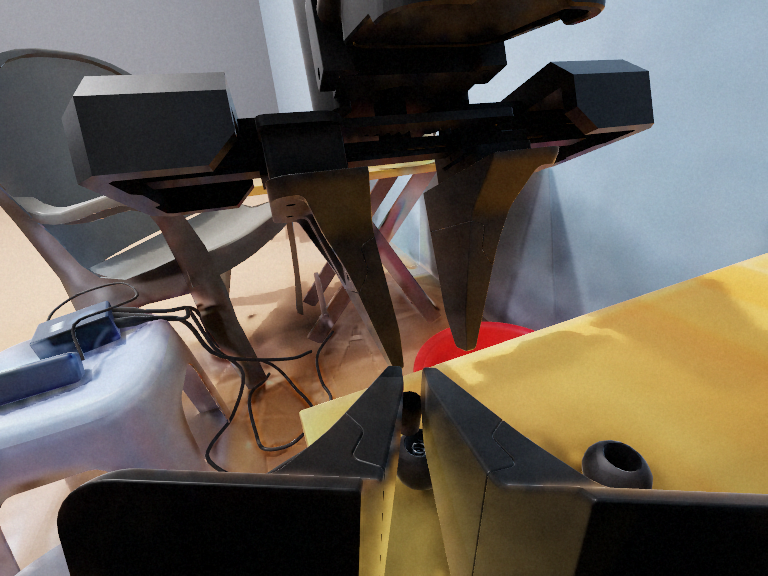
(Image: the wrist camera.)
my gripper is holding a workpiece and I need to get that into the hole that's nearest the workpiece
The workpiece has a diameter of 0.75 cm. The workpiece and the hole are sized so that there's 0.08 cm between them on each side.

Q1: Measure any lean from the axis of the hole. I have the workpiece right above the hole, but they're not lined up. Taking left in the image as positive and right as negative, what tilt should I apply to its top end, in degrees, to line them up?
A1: 5.7°
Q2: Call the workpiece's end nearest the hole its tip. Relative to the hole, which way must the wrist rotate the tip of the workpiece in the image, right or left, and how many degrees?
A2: Right, 5.7 degrees
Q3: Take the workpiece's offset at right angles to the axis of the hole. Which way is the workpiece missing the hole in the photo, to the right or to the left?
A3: It's missing it to the left.
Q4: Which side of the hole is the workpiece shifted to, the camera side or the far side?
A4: The far side, 4 mm.
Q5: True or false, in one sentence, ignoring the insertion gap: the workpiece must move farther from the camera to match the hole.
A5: False, it must not move farther from the camera.
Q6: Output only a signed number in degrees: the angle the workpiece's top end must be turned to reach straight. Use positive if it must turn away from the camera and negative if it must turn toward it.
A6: 5.2
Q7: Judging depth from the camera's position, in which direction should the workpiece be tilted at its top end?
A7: Away from the camera's position
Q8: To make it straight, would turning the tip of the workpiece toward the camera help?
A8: Yes
